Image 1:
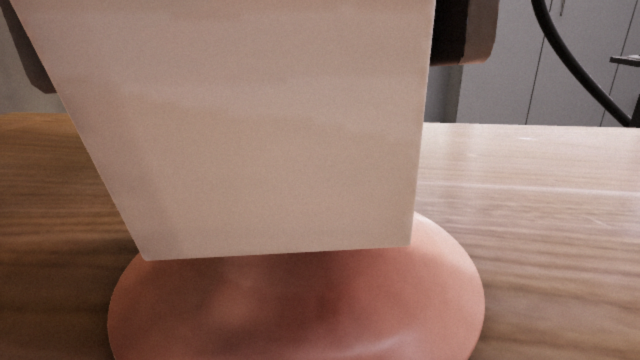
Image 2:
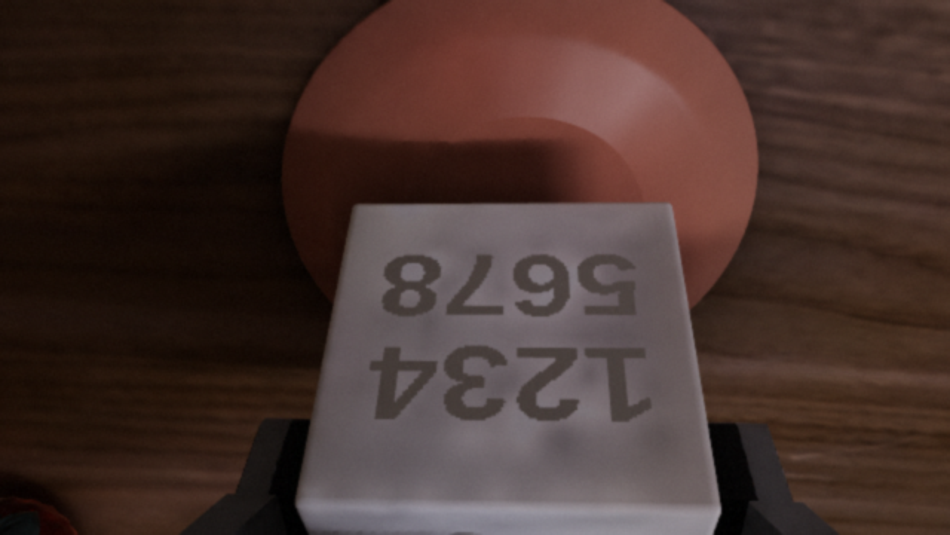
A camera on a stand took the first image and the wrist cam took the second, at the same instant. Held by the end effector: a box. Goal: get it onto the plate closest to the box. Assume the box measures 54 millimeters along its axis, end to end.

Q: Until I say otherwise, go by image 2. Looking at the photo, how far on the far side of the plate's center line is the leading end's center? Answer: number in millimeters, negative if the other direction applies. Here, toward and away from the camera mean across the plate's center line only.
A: 4

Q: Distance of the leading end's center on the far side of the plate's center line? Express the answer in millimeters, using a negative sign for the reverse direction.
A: 4

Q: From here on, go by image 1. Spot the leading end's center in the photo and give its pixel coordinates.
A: (285, 177)

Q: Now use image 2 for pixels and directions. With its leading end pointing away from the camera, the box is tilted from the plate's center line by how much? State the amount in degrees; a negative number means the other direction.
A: -12.4

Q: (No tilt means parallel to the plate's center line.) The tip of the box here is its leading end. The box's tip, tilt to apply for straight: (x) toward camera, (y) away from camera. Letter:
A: y

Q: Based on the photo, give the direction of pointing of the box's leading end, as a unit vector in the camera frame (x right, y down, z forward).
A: [0.04, -0.75, 0.66]

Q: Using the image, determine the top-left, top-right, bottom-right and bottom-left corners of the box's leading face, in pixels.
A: (351, 201), (672, 199), (640, 380), (391, 379)

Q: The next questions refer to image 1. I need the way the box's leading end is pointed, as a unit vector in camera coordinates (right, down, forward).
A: [0.07, 0.81, 0.58]

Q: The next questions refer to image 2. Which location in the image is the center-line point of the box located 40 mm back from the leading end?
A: (509, 502)

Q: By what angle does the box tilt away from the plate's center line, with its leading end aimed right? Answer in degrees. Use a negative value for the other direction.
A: 3.8

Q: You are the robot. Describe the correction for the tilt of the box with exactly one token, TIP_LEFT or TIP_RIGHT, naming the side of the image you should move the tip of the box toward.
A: TIP_LEFT

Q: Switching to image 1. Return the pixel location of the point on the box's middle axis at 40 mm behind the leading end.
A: (257, 4)

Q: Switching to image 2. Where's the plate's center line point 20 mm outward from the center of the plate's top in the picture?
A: (526, 290)

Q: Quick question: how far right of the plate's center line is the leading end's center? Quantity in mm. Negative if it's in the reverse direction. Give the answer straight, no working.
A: -3

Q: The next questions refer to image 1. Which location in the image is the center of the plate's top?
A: (298, 232)

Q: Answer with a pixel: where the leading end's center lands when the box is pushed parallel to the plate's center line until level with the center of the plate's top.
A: (288, 239)

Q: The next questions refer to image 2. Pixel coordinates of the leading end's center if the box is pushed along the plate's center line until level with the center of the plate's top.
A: (509, 246)

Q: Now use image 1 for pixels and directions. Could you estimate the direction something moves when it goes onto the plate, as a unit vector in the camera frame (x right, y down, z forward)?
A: [0.01, 0.92, 0.39]

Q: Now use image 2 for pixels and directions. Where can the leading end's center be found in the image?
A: (512, 301)

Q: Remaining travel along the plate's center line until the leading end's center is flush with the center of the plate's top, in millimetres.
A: 18 mm

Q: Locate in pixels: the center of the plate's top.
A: (521, 229)
